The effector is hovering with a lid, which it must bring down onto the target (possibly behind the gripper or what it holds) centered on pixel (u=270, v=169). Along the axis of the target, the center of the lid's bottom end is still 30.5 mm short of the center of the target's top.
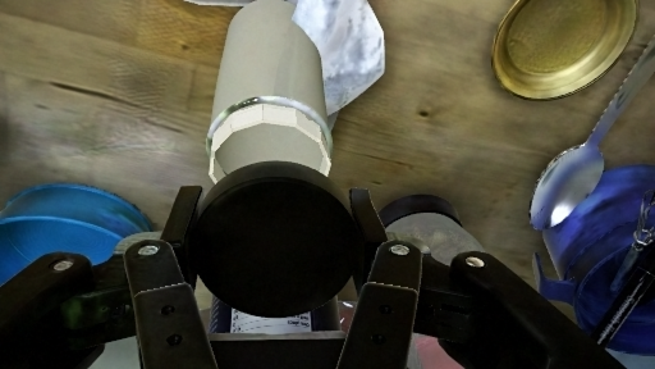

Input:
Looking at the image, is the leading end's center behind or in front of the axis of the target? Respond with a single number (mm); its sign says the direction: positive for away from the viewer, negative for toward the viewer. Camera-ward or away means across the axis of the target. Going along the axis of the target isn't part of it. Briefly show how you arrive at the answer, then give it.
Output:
Leading end at (276, 231), target at (270, 169)
Gap along the axis ≈ 30.5 mm
Pushed straight on, it lands at (275, 170)
Its miss has a component of 0.6 px away from the viewer
Scale that way ≈ 2.06 px/mm
Offset = 0.6 / 2.06 = 0.3 mm
Final answer: 0.3
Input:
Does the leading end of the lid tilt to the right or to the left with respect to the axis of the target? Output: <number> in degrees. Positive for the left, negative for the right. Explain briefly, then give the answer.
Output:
Leading end at (276, 231)
10 mm back along its center line: (276, 248)
If it were straight, that would be at (276, 255)
The difference has a component of 0.2 px to the left
At about 3.25 px/mm, that's 0.2 / 3.25 = 0.1 mm
Its rear end leans asin(0.1 / 10) = 1° that way, so its leading end points to the right
Final answer: -1
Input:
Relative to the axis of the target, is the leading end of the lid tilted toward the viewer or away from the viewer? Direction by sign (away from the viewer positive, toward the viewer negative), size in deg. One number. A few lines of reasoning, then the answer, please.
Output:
If it were straight, the lid would be seen about 48° from end-on
It's seen about 30° from end-on
Its rear end leans 48 - 30 = 18° toward the viewer, so its leading end points away from the viewer
Final answer: 18
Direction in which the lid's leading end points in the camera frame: [-0.09, -0.43, 0.90]
